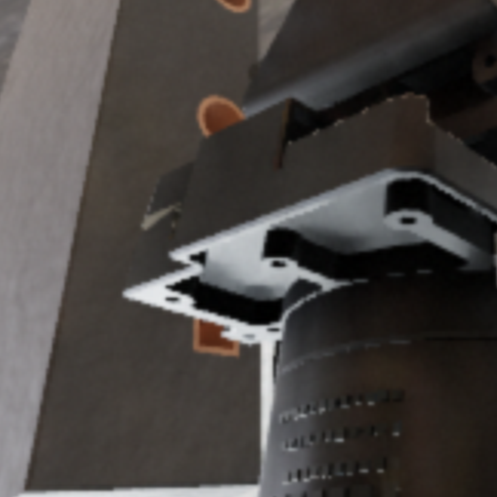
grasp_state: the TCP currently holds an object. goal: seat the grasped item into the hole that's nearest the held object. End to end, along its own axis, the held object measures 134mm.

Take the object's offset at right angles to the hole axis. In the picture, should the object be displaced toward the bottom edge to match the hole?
Yes

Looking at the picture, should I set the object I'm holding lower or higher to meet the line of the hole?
lower

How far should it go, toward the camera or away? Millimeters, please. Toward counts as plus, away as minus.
-5.4 mm

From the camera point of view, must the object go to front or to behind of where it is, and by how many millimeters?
To behind, 5.4 mm

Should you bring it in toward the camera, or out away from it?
Out away from it
